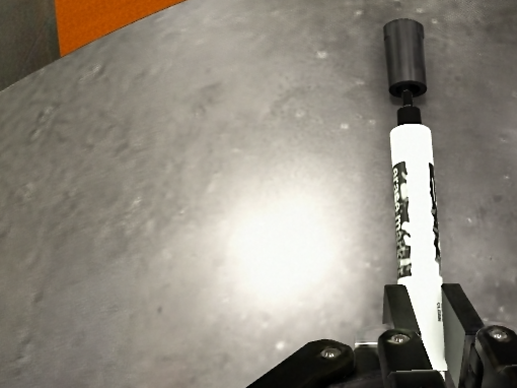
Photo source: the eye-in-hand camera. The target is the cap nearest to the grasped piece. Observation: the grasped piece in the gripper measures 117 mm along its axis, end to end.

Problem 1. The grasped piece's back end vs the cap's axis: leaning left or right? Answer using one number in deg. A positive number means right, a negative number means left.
1

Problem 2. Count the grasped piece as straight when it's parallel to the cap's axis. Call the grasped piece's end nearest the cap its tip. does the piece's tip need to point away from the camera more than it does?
no

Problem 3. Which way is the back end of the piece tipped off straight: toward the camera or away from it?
The back end is tipped toward the camera.

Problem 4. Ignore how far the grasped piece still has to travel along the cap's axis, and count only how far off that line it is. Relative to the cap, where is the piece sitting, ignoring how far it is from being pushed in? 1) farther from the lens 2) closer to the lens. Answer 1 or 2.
2

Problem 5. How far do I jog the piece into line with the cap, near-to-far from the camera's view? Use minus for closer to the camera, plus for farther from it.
+5.2 mm
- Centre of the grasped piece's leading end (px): (406, 89)
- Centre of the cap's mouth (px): (407, 89)
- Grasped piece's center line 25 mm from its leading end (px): (411, 142)
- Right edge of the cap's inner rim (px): (420, 88)
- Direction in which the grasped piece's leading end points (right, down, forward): [-0.02, -0.98, 0.21]
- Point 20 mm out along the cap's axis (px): (411, 132)
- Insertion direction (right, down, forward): [-0.02, -0.99, 0.12]
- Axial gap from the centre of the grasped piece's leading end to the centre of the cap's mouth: 2.5 mm
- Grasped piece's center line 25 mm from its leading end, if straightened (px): (410, 145)
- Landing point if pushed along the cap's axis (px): (406, 83)
